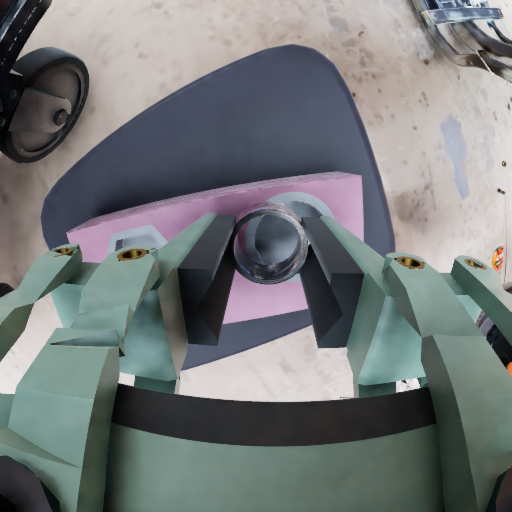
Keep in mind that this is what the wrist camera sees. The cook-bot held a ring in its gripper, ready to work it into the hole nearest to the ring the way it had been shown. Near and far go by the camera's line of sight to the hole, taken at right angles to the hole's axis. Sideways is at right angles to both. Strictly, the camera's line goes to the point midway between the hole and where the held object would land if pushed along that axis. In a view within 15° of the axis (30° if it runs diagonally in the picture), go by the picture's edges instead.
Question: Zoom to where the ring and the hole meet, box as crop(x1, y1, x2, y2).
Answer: crop(130, 70, 370, 310)
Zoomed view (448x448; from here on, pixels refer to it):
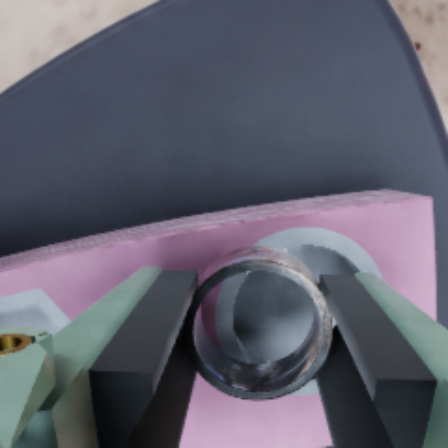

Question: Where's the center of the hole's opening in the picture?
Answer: (304, 316)

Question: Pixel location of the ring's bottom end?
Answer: (257, 311)

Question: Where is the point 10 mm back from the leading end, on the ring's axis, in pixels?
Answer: (258, 326)

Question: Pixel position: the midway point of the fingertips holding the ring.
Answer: (257, 322)

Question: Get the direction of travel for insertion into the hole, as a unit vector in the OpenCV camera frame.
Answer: [-0.09, -0.36, 0.93]

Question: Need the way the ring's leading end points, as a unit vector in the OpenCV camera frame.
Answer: [0.04, -0.37, 0.93]

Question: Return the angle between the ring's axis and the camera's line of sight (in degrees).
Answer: 18

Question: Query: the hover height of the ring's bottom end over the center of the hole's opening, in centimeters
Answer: 0.38

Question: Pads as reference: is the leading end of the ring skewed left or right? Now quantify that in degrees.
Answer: 0°

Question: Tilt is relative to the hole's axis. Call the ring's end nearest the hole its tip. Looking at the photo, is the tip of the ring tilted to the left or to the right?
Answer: To the right.

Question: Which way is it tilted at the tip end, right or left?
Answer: right

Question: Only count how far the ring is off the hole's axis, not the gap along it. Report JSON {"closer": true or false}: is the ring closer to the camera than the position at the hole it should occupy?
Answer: {"closer": true}

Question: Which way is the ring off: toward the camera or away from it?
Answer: Toward the camera, 8.3 mm.

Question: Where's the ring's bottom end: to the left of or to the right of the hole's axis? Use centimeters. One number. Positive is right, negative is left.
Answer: -0.86

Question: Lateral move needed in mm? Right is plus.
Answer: 8.6 mm
